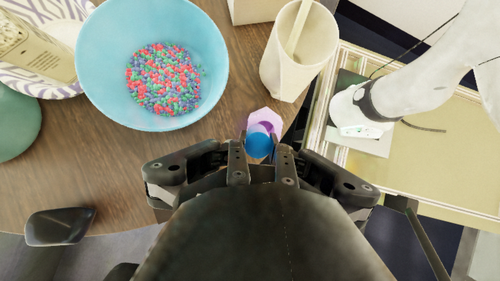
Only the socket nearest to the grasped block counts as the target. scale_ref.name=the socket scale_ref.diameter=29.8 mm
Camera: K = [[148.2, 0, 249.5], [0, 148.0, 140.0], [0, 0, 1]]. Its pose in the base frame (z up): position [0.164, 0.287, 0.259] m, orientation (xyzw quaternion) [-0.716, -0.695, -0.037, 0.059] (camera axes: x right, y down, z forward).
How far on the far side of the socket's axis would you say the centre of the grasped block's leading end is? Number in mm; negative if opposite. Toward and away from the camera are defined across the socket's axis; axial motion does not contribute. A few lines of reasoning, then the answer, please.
Leading end at (256, 133), socket at (264, 130)
Gap along the axis ≈ 3.1 mm
Pushed straight in, it lands at (256, 132)
Its miss has a component of 2.9 px farther from the camera
Scale that way ≈ 0.66 px/mm
Offset = 2.9 / 0.66 = 4.4 mm
Answer: 4.4

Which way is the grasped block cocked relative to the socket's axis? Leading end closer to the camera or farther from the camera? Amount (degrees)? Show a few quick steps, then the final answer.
If it were straight, the grasped block would be seen about 20° from end-on
It's seen about 12° from end-on
Its rear end leans 20 - 12 = 8° closer to the camera, so its leading end points farther from the camera
Answer: 8 degrees farther

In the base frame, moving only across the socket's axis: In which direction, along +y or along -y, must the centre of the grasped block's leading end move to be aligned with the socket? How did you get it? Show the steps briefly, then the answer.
Move right ≈ 10.0 mm, along [0.14, 0.97, 0.19]
Move farther from the camera ≈ -4.3 mm, along [0.91, -0.04, -0.42]
y: 10.0 × 0.97 + -4.3 × -0.04 = 9.9 mm
Answer: +y

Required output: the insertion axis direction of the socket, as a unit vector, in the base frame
[-0.40, 0.23, -0.89]

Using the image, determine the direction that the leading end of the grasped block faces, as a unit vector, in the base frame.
[-0.28, 0.16, -0.94]

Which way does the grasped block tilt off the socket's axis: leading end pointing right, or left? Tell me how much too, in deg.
4 degrees left
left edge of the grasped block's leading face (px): (246, 132)
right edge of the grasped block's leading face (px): (266, 134)
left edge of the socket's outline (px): (253, 129)
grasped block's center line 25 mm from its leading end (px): (257, 137)
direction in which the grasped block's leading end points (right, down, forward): [0.03, -0.26, 0.97]
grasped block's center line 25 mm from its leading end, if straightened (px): (255, 140)
